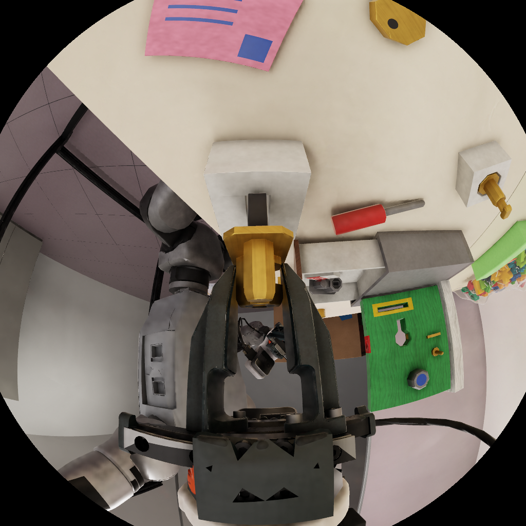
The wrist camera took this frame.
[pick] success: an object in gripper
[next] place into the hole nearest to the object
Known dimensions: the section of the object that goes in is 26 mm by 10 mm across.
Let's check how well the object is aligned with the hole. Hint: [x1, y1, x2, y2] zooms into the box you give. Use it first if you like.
[160, 120, 380, 340]
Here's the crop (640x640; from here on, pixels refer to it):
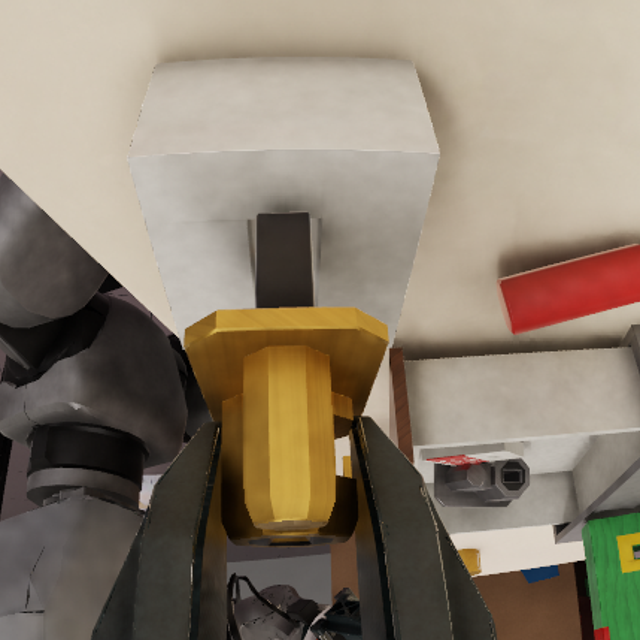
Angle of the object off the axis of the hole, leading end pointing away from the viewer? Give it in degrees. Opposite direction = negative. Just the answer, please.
-7
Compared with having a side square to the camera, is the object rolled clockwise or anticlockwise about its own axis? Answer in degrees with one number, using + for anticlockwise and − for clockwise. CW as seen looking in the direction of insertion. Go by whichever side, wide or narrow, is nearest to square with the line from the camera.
0
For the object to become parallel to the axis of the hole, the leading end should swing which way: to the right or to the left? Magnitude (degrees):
right, 1°
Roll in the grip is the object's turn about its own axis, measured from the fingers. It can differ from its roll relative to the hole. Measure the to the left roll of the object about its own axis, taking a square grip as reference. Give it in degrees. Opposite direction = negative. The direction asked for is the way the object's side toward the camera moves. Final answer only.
-1
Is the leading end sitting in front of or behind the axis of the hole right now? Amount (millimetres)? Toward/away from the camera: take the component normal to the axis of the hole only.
in front, 10.3 mm
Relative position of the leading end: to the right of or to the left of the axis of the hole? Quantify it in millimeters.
left, 0.4 mm
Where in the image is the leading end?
[283, 249]
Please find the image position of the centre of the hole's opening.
[285, 268]
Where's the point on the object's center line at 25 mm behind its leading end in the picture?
[286, 363]
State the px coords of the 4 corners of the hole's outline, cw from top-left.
[248, 221], [319, 219], [316, 308], [257, 309]
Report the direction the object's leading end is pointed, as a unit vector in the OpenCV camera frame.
[-0.03, -0.95, 0.32]
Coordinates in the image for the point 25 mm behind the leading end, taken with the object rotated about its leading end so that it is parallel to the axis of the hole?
[283, 355]
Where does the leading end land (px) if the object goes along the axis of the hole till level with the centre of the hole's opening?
[283, 236]
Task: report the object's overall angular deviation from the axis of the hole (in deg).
7°
